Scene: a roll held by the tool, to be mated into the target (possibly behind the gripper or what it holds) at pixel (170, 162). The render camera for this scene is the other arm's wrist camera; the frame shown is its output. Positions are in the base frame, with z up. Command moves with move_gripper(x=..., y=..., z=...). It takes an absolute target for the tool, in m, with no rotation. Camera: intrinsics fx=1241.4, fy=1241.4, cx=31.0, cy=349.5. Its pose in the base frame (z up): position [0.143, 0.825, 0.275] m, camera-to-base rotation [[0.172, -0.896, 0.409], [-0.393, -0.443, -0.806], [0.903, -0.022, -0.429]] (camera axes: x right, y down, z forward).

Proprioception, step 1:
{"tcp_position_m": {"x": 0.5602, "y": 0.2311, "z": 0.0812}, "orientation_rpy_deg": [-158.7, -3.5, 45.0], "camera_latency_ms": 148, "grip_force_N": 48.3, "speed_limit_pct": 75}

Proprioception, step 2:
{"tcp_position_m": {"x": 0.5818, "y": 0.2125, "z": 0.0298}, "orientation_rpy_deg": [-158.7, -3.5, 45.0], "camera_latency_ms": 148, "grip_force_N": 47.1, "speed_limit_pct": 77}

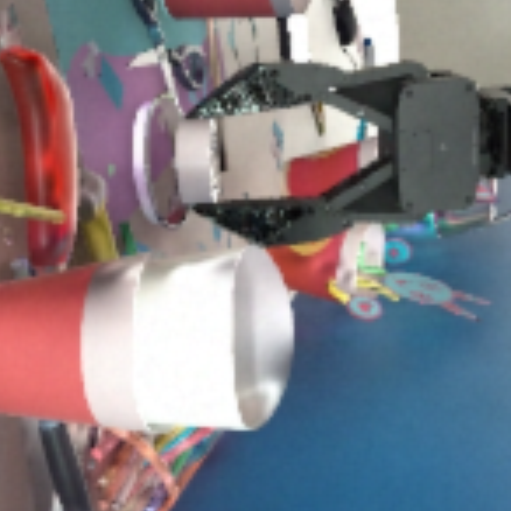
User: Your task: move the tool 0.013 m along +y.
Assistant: move_gripper(x=0.5818, y=0.2255, z=0.0298)
